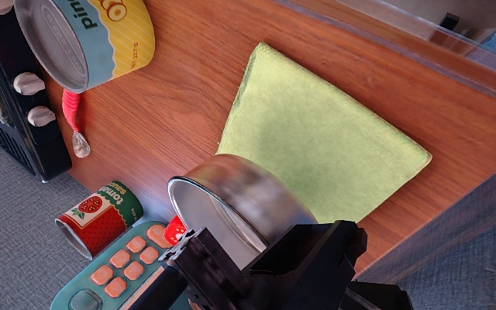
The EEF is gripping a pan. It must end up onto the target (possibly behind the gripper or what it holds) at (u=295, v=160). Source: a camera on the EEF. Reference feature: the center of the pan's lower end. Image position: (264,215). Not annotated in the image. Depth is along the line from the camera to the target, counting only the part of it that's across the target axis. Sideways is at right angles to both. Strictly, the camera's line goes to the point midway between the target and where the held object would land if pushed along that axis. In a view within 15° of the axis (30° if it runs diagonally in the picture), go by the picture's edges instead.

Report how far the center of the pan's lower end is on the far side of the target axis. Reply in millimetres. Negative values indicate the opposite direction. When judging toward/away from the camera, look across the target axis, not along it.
12.0
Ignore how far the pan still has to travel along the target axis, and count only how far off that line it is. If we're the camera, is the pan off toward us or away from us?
away from us
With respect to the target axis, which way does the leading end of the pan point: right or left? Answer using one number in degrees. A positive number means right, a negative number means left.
5
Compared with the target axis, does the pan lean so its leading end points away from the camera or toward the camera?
toward
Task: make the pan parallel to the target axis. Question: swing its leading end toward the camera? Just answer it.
no
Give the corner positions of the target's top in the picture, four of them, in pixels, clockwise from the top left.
(254,42), (435,162), (326,247), (214,159)
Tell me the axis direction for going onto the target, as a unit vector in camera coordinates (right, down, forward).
[0.54, -0.52, 0.66]
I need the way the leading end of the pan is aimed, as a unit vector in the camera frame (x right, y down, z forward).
[0.66, -0.57, 0.49]
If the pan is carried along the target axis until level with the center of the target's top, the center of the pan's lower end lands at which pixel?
(294,176)
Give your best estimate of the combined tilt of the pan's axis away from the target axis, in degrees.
12 degrees
